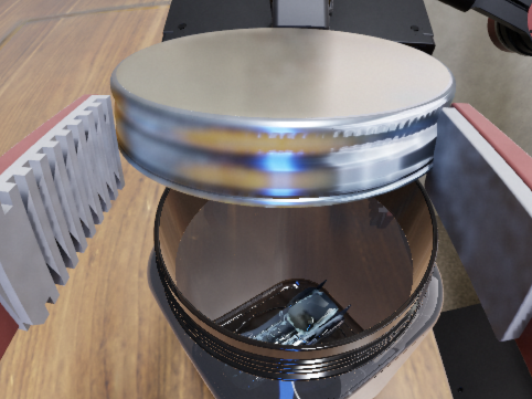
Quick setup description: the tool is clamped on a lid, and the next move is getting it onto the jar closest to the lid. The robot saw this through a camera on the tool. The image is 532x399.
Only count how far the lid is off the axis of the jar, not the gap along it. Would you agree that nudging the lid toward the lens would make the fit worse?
No
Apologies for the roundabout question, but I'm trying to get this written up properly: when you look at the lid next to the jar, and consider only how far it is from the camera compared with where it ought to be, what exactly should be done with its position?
Move it closer to the camera
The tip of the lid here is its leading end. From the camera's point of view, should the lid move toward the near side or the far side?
Toward the near side.
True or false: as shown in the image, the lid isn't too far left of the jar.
False
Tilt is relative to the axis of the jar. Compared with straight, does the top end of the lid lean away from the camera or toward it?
away
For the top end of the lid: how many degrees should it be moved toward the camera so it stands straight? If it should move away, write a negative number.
+15°
